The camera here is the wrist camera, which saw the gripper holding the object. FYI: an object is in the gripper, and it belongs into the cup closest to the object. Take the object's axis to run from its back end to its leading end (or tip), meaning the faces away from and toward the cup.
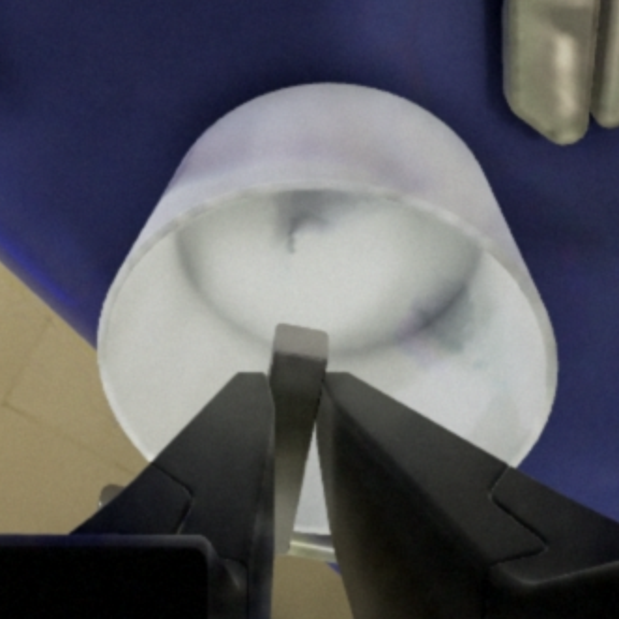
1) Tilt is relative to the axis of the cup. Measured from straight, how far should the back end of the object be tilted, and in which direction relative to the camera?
6.4°, away from the camera
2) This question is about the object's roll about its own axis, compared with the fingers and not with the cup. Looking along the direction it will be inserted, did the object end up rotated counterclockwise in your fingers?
No
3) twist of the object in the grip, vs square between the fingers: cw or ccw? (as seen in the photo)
cw
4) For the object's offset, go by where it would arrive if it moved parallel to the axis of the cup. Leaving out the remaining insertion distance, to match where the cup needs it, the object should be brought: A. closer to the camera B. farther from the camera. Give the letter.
A
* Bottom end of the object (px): (284, 424)
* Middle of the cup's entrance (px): (312, 379)
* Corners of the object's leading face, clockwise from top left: (276, 320), (329, 330), (290, 519), (244, 509)
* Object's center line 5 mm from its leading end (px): (281, 448)
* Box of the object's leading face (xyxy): [244, 320, 329, 519]
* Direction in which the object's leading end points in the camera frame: [0.19, -0.35, 0.92]
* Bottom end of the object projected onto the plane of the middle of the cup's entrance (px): (288, 382)
